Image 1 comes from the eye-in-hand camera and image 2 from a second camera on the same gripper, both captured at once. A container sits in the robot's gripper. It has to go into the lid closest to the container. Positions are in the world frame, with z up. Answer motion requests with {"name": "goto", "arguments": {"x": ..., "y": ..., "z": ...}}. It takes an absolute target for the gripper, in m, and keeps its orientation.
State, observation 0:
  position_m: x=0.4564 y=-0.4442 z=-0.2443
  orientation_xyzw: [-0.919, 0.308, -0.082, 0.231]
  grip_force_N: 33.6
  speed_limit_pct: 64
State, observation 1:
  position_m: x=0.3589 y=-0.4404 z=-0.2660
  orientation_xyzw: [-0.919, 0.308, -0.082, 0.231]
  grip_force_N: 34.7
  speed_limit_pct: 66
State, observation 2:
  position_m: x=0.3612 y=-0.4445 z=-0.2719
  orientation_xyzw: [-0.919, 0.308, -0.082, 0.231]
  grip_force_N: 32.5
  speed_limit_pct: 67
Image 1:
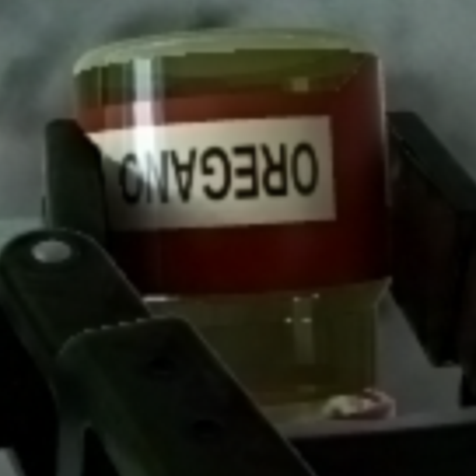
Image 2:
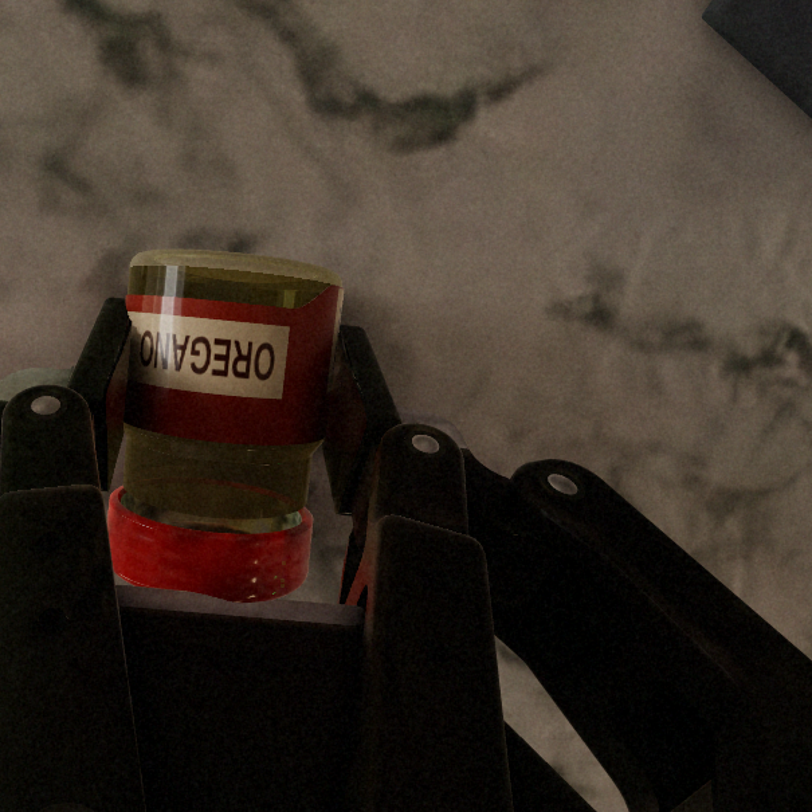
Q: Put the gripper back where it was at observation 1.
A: {"name": "goto", "arguments": {"x": 0.3589, "y": -0.4404, "z": -0.2660}}
